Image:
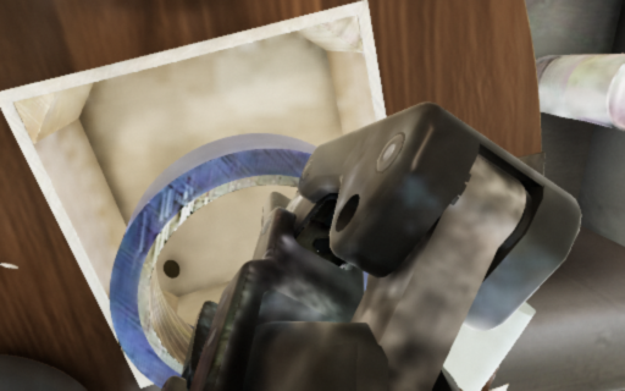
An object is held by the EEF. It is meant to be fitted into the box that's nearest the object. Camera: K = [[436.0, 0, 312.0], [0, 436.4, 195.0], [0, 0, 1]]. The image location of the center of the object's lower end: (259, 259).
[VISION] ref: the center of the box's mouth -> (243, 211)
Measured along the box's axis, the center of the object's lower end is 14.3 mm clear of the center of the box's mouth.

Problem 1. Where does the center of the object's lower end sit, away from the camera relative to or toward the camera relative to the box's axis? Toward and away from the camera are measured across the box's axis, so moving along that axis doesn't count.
away
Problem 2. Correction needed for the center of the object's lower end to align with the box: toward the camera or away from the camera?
toward
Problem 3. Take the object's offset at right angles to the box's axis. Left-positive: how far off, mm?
-2.0 mm
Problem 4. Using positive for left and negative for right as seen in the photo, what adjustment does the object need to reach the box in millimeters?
+2.0 mm
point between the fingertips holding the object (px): (258, 263)
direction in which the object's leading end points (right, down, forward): [-0.24, -0.32, 0.92]
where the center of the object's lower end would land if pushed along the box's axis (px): (255, 243)
